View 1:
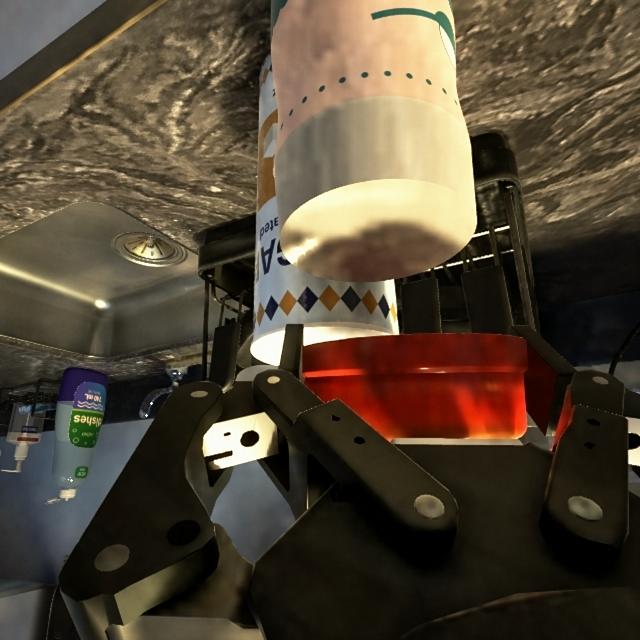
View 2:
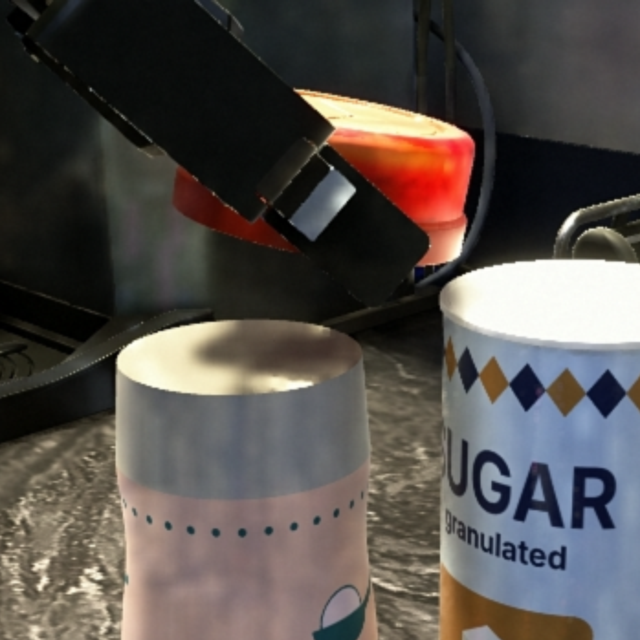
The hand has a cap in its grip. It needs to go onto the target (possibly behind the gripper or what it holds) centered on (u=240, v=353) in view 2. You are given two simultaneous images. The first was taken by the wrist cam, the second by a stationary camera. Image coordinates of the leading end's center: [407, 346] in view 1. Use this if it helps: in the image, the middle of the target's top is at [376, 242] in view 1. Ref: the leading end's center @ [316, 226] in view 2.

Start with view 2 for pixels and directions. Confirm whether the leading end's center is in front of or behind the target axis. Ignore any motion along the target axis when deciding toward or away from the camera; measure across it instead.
behind
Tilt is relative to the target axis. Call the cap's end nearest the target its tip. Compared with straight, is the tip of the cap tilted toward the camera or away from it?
The tip is tilted 2° toward the camera.
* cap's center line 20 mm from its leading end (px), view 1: [410, 403]
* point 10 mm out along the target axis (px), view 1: [378, 269]
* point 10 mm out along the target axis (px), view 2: [238, 315]
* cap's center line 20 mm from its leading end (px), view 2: [329, 150]
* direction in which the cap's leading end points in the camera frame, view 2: [-0.18, 0.94, 0.29]
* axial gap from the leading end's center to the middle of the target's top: 28.3 mm
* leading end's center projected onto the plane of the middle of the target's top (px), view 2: [318, 330]
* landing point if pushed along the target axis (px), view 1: [400, 273]
